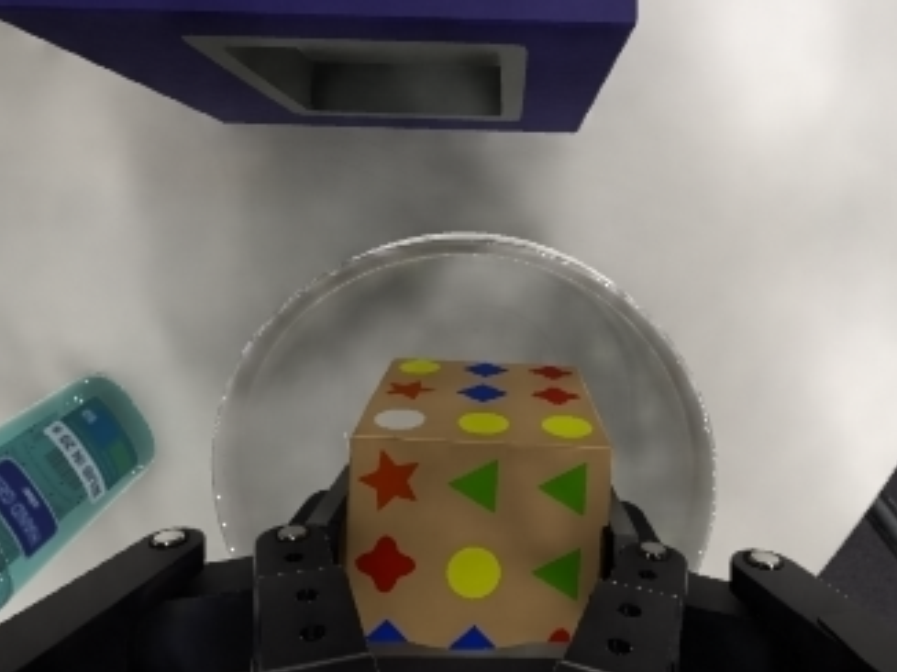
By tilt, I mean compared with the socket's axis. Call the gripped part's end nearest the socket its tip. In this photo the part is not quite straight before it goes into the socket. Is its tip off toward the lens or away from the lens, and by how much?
Toward the lens, 8°

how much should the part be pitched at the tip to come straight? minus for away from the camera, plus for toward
-8°

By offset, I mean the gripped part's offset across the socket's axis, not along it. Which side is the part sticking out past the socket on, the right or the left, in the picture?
right

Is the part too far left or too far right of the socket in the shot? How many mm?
Right, 26.6 mm

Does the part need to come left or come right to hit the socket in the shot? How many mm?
Left, 26.6 mm
